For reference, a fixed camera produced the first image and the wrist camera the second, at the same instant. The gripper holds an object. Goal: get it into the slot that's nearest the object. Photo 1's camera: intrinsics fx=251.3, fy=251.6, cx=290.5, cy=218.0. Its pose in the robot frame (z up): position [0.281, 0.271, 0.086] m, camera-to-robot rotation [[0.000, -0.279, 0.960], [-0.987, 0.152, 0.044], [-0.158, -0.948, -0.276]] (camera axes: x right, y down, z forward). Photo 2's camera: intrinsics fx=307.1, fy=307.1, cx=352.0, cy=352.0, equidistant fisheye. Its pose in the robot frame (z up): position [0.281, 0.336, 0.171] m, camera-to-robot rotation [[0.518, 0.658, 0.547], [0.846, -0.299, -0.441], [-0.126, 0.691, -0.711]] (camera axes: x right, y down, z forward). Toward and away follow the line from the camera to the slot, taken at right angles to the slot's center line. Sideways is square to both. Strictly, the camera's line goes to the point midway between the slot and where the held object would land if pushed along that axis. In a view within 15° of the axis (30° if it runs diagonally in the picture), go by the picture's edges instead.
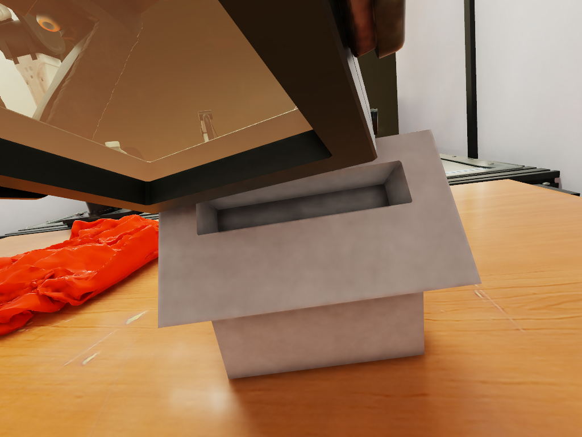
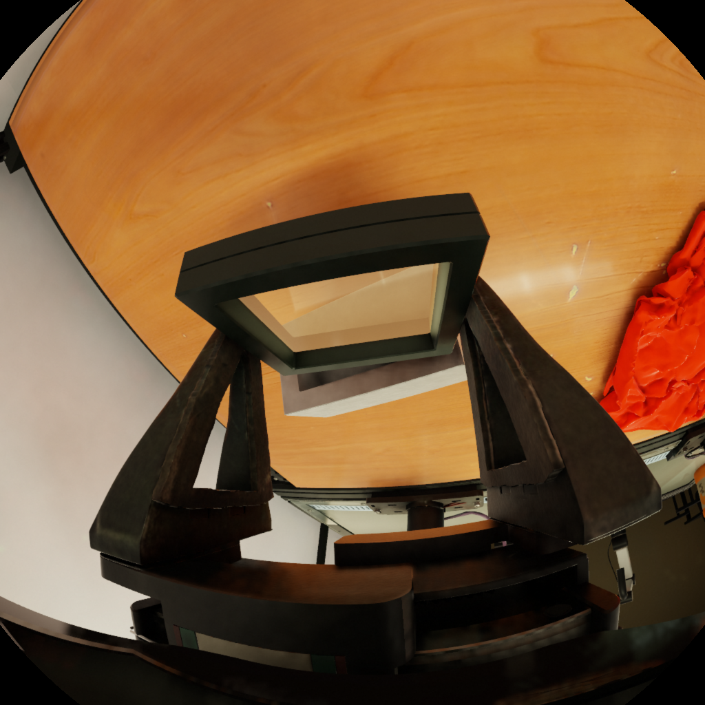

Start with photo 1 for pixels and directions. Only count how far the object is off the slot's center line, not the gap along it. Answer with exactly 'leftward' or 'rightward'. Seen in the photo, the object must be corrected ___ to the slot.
rightward
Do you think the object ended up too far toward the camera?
No
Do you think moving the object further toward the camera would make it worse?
No
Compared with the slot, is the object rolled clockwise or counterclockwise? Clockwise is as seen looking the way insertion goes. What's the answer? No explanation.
clockwise
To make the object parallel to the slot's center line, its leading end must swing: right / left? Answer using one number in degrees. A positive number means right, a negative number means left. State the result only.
-21
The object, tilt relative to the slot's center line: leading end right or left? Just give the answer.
right
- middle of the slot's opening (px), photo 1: (299, 197)
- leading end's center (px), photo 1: (241, 169)
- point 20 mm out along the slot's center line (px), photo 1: (295, 171)
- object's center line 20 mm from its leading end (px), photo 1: (182, 137)
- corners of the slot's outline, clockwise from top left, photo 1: (195, 193), (400, 160), (412, 202), (197, 235)
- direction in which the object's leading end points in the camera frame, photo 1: [0.42, 0.15, 0.89]
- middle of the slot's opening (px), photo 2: (354, 359)
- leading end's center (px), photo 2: (363, 350)
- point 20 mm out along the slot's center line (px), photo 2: (330, 350)
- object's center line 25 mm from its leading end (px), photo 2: (352, 324)
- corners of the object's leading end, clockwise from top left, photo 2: (282, 346), (445, 323), (452, 354), (283, 376)
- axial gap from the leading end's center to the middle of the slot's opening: 18 mm
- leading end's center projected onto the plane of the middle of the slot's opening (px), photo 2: (382, 358)
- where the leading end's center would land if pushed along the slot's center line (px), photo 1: (256, 193)
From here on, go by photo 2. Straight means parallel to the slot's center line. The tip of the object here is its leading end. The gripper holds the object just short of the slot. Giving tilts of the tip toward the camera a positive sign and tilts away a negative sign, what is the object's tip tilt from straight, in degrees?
-16°
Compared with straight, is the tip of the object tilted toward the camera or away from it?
The tip is tilted 16° away from the camera.
